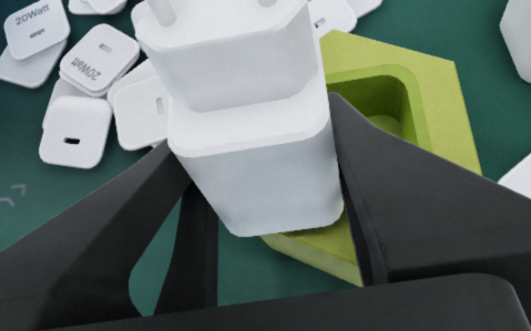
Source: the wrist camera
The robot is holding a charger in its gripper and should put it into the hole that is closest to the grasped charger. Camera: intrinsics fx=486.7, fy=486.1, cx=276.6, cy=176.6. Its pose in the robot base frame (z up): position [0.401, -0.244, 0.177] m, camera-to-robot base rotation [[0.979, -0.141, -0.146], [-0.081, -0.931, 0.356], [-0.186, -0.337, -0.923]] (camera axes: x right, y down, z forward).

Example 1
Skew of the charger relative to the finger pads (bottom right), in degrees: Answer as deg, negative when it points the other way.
-0.3
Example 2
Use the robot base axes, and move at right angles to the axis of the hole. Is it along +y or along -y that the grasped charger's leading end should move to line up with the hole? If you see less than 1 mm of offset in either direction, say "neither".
+y
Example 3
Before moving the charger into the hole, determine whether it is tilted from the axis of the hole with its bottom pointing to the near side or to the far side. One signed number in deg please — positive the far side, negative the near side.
-8.4
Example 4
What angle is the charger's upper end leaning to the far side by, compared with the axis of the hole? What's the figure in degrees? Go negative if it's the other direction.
8.4
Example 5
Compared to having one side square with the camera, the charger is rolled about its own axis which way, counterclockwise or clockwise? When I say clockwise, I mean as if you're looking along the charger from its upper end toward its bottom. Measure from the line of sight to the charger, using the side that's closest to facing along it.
Clockwise
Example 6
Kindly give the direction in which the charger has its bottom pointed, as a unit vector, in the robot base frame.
[-0.01, -0.15, -0.99]
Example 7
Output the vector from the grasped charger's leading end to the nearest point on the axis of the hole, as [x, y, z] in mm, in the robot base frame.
[20.6, 11.6, 0.0]
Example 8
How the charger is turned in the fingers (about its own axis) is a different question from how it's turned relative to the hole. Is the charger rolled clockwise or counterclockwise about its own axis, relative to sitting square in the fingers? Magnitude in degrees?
Clockwise, 0.9 degrees
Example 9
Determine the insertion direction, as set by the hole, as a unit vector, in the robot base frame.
[0.00, 0.00, -1.00]
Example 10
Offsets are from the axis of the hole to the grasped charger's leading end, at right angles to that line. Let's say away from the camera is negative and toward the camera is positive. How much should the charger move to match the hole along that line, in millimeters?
-8 mm
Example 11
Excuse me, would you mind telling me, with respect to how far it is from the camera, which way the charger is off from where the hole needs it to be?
Too near the camera
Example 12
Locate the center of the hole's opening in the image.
[348, 137]
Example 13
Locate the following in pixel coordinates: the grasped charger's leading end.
[280, 179]
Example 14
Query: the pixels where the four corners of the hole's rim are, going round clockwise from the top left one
[280, 92], [403, 71], [427, 189], [291, 207]
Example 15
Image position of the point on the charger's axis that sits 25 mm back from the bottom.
[262, 130]
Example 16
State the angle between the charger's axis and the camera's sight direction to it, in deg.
30.2 degrees
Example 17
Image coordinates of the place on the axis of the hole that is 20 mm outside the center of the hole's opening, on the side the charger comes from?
[345, 105]
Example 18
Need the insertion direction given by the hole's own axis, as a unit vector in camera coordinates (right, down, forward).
[0.19, 0.34, 0.92]
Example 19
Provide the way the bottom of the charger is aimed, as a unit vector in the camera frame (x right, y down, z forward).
[0.18, 0.47, 0.86]
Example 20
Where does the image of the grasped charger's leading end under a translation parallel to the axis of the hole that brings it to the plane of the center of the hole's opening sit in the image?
[283, 184]
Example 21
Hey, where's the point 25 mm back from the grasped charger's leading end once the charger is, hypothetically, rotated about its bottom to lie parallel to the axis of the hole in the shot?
[262, 144]
